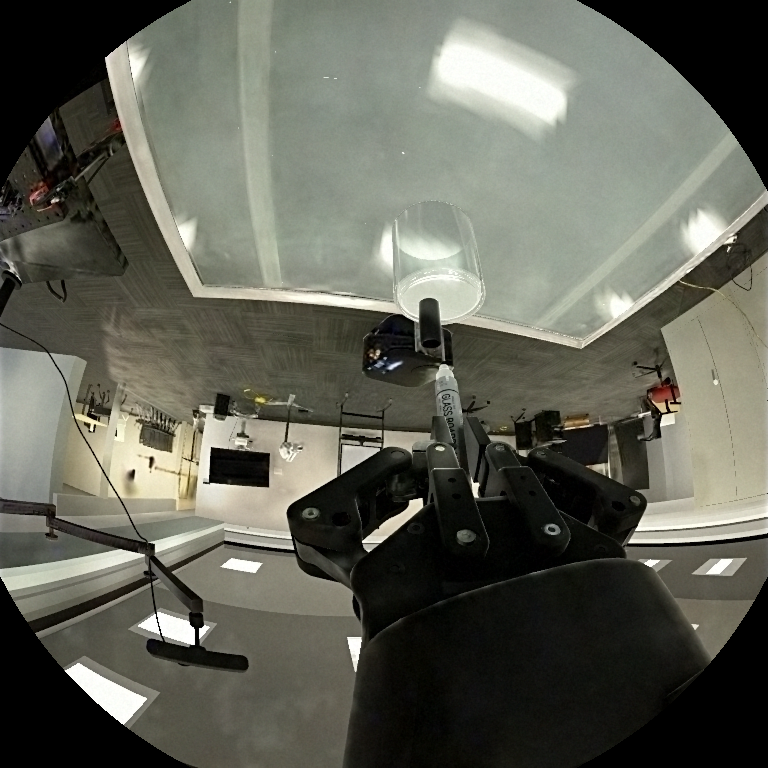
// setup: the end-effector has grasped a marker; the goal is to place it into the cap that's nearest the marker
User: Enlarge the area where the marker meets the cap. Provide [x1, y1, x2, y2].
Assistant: [410, 300, 510, 400]
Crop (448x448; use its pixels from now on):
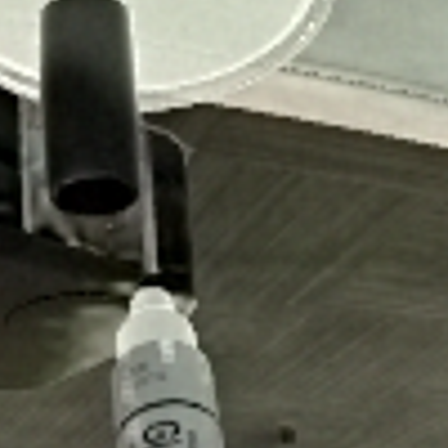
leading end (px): (147, 277)
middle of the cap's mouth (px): (94, 196)
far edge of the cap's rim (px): (96, 214)
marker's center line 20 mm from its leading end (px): (158, 358)
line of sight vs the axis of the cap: 62 deg
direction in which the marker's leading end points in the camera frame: [0.06, -0.69, 0.72]
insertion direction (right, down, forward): [0.02, -0.94, 0.35]
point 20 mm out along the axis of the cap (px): (99, 303)
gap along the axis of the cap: 14 mm
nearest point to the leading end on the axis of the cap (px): (98, 270)
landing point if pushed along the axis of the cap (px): (142, 204)

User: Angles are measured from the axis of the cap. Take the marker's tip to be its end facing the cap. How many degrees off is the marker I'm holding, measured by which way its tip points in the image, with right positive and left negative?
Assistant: -3°

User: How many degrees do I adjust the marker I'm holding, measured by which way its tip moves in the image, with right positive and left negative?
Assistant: 3°

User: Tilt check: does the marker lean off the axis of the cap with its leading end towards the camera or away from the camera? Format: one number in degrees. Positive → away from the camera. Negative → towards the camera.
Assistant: 25
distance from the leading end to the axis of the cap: 9 mm
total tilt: 26 deg
